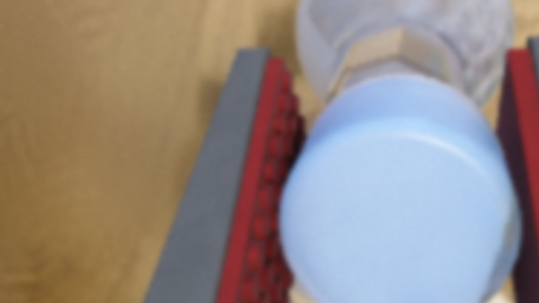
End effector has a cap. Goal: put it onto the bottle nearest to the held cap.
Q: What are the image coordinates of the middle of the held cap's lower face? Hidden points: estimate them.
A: (401, 168)
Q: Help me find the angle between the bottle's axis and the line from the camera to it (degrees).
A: 24.4
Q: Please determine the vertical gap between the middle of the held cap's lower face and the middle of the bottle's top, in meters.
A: 0.0133
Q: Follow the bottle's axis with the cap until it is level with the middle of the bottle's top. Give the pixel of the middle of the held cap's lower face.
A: (404, 133)
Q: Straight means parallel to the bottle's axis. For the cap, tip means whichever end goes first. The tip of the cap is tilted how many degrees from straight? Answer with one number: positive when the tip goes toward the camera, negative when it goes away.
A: -6.2°
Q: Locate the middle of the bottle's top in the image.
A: (391, 122)
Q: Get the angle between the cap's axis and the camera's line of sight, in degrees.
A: 22.7
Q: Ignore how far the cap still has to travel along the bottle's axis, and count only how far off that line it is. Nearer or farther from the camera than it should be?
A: farther
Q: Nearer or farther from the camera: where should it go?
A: nearer
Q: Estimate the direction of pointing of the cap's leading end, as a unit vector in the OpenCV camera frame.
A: [0.10, -0.29, 0.95]
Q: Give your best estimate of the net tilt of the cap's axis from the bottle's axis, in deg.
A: 6.2
